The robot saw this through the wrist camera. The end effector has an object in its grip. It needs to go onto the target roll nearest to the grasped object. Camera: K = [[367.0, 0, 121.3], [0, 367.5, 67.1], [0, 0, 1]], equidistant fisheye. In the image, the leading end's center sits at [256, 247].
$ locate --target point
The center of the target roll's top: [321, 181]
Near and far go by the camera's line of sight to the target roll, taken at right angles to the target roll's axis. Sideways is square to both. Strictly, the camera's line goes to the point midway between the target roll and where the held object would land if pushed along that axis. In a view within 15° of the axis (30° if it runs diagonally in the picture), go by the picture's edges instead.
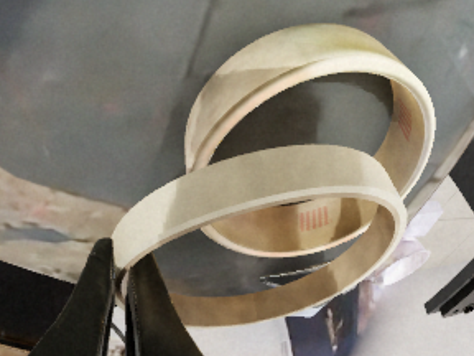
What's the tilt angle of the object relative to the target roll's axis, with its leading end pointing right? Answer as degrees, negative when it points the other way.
-1

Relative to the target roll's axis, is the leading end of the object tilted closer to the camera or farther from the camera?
Closer

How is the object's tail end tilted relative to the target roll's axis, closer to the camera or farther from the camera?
Farther
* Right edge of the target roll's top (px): [436, 129]
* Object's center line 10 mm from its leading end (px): [262, 276]
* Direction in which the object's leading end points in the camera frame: [0.04, -0.54, 0.84]
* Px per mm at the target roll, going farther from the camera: 1.9

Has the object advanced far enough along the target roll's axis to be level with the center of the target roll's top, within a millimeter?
No
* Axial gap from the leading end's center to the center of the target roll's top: 18.6 mm
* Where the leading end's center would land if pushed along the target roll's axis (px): [248, 202]
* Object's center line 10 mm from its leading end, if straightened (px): [260, 275]
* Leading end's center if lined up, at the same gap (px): [338, 224]
